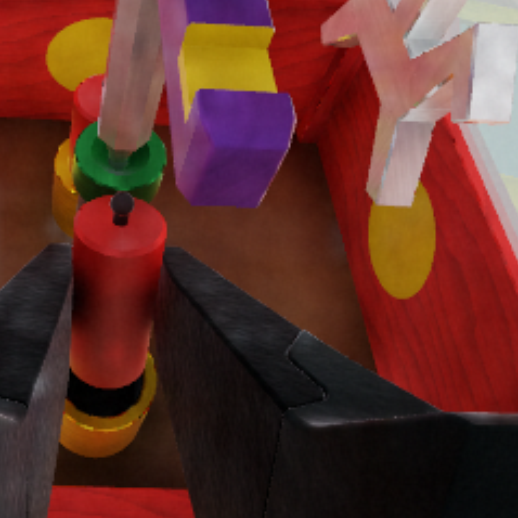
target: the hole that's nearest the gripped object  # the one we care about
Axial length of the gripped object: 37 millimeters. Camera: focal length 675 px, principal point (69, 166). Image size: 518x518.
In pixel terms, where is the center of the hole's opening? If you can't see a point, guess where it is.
(102, 374)

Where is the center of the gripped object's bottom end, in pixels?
(106, 357)

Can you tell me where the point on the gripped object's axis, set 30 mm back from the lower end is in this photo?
(119, 231)

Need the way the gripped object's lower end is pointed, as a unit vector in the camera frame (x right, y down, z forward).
[-0.03, 0.80, 0.59]

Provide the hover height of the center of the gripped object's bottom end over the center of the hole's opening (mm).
4.3 mm

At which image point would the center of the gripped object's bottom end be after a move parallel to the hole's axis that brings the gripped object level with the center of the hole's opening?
(103, 366)

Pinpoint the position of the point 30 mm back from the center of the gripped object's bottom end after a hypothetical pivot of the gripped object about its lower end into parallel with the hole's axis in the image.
(127, 278)

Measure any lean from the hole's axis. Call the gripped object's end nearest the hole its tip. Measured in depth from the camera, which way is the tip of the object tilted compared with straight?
Toward the camera

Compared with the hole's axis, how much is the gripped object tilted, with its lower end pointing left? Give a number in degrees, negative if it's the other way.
-6

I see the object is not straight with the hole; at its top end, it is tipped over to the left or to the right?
It is tipped to the left.

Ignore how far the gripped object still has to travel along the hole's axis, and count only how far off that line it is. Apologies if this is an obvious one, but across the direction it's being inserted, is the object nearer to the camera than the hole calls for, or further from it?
further
